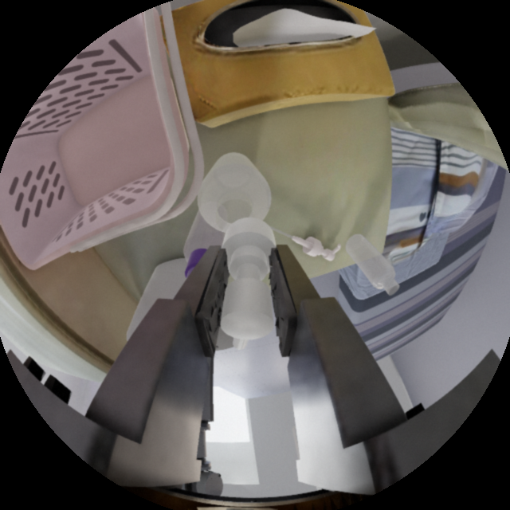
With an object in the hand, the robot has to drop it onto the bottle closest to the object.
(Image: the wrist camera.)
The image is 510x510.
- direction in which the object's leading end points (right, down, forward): [0.00, -0.59, 0.81]

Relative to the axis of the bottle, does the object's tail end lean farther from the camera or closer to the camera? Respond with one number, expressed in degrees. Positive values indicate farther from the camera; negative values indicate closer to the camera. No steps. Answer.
0
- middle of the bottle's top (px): [234, 207]
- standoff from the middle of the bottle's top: 16 mm
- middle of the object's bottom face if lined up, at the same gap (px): [235, 220]
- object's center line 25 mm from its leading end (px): [247, 273]

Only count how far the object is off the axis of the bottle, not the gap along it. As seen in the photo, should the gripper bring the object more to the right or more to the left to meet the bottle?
It should bring it more to the left.

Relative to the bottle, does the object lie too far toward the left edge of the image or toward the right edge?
It lies too far toward the right edge.
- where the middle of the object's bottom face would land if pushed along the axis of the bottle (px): [247, 225]

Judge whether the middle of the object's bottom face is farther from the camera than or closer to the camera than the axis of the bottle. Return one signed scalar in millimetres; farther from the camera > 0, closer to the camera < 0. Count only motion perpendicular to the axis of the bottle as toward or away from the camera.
+12

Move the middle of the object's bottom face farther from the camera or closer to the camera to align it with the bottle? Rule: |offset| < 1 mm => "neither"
closer
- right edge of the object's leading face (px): [274, 238]
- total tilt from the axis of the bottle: 7 degrees
